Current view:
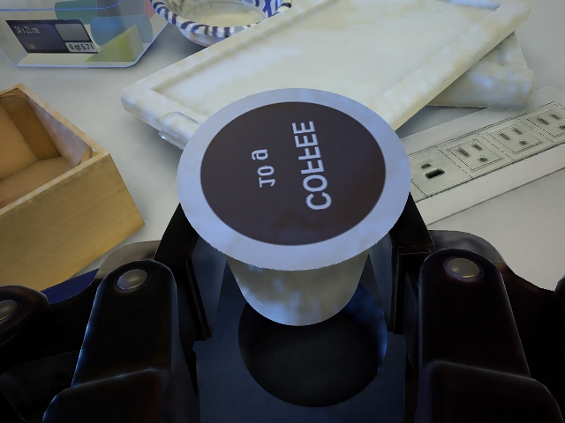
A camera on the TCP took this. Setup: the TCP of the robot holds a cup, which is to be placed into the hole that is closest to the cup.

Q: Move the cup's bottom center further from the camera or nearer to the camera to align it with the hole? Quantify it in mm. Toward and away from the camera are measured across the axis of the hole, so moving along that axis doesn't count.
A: nearer, 14.1 mm

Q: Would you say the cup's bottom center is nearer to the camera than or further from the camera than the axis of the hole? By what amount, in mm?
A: further, 14.1 mm

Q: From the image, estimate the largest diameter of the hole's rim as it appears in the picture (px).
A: 149 px

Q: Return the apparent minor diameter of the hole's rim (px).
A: 140 px

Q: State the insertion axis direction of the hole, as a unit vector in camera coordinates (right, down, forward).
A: [0.08, 0.67, 0.73]

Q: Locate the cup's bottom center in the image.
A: (297,265)

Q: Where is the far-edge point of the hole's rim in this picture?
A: (306,266)

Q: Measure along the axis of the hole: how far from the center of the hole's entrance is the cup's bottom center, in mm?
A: 12.7 mm

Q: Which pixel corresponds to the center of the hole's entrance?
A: (311,328)

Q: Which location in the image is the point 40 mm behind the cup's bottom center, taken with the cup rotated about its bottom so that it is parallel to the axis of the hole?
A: (289,166)

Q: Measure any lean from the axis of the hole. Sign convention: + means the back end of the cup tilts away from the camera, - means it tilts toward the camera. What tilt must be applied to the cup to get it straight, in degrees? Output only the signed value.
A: +8.4

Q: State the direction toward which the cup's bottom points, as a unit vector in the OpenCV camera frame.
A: [0.06, 0.56, 0.83]

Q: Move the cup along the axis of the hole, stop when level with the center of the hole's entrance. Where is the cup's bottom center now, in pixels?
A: (299,288)
